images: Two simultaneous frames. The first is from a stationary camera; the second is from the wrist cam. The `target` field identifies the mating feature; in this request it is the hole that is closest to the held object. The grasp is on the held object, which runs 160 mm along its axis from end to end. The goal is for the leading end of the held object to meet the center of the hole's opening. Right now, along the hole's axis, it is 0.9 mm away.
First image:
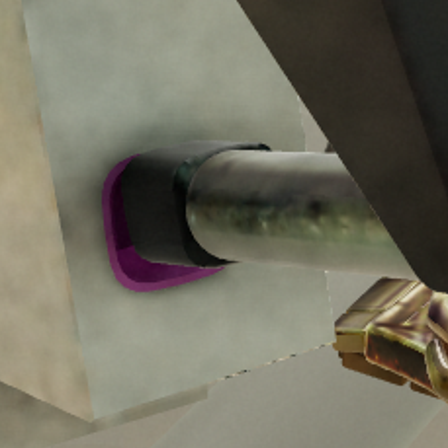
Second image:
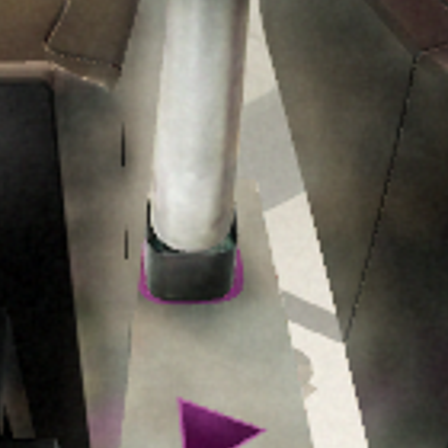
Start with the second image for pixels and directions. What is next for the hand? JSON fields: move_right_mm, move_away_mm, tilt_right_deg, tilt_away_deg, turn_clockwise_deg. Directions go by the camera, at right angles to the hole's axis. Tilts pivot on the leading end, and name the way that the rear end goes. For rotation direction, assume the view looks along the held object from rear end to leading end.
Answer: {"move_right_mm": 0.0, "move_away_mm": 2.0, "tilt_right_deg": 0, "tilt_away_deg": 6, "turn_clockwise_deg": 0}
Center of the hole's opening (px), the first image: (171, 216)
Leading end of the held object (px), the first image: (174, 200)
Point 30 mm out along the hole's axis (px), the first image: (301, 255)
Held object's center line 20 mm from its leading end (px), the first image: (258, 206)
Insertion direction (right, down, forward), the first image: [-0.48, -0.10, 0.87]
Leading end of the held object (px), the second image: (189, 272)
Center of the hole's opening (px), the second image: (189, 266)
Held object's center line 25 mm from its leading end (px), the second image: (193, 176)
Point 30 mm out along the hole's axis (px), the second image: (195, 134)
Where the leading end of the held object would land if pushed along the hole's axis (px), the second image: (188, 275)
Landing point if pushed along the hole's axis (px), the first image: (171, 199)
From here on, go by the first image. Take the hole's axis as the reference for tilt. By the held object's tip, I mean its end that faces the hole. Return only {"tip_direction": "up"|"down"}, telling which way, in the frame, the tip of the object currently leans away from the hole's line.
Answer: {"tip_direction": "down"}
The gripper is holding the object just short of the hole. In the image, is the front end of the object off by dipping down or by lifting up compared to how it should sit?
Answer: down
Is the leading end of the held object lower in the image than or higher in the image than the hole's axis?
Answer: Higher
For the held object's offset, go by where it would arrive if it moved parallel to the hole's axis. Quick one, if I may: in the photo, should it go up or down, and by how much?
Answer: Down, 1.9 mm
